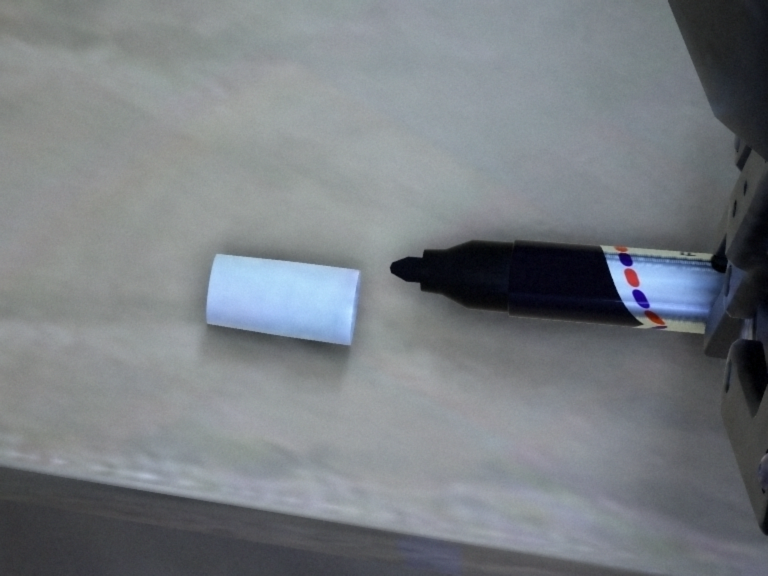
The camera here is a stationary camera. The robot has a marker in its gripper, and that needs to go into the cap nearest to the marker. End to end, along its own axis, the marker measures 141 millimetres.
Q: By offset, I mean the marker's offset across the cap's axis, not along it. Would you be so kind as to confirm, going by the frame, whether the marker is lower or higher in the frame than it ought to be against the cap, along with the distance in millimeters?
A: Higher, 8.4 mm
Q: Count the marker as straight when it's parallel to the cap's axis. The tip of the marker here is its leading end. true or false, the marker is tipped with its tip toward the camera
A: false
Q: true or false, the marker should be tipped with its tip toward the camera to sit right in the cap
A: true
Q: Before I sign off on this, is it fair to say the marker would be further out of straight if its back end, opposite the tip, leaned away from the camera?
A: No
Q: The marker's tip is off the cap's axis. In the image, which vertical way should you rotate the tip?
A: Up
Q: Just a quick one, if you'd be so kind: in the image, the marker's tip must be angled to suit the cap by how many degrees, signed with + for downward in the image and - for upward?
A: -2.8°
